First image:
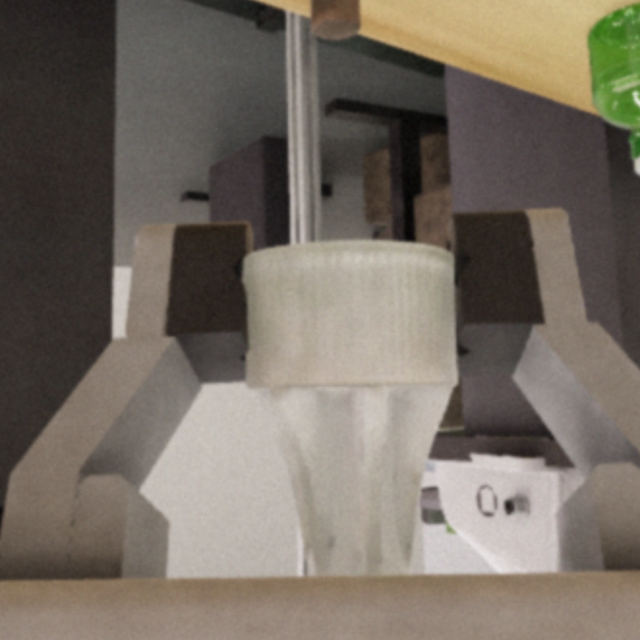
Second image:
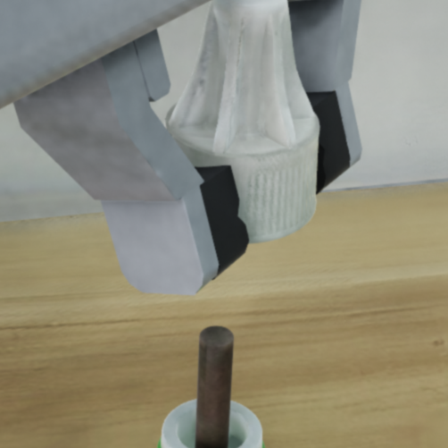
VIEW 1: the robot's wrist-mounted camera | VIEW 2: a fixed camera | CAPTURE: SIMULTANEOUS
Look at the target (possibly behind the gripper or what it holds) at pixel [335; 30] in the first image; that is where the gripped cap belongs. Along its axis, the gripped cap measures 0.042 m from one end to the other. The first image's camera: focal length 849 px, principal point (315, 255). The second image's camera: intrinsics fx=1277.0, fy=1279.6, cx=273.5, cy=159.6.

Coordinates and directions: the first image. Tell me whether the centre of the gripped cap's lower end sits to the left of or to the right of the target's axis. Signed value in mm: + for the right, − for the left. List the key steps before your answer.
Leading end at (346, 258), target at (335, 30)
Gap along the axis ≈ 31.2 mm
Pushed straight on, it lands at (339, 39)
Its miss has a component of 3.6 px to the right
Scale that way ≈ 7.21 px/mm
Offset = 3.6 / 7.21 = 0.5 mm
So: 0.5
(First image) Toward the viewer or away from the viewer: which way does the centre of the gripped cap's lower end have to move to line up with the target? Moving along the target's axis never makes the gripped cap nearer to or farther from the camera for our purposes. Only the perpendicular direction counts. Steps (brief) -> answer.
The first image: leading end at (346, 258), target at (335, 30)
The second image: leading end at (238, 203), target at (216, 335)
Let g be the gap along the axis, d the offset away from the first image's camera, and s the offset to the right in the first image
s ≈ 0.5 mm
In the first image it looks 29.8 mm out along the axis: 0.91 g + 0.41 d = 29.8
In the second image it looks 2.8 mm across the axis (right is positive): 0.83 d + 0.55 s = 2.8
Solving: g = 31.4 mm, d = 3.0 mm
So: toward
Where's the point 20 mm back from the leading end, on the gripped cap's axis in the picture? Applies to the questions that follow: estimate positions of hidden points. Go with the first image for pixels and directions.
(352, 409)
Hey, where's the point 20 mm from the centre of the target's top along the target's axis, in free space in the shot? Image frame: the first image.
(340, 172)
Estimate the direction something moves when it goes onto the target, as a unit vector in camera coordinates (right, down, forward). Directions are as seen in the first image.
[-0.03, -0.99, 0.16]
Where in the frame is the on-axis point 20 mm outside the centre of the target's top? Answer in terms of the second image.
(220, 250)
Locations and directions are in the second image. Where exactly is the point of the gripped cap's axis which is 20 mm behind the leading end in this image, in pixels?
(243, 106)
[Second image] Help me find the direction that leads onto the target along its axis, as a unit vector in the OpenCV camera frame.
[-0.06, 0.87, 0.48]
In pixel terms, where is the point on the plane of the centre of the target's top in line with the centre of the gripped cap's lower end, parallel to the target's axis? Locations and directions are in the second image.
(230, 339)
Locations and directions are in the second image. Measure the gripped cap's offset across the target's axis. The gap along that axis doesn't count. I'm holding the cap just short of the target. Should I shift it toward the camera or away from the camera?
I should shift it away from the camera.
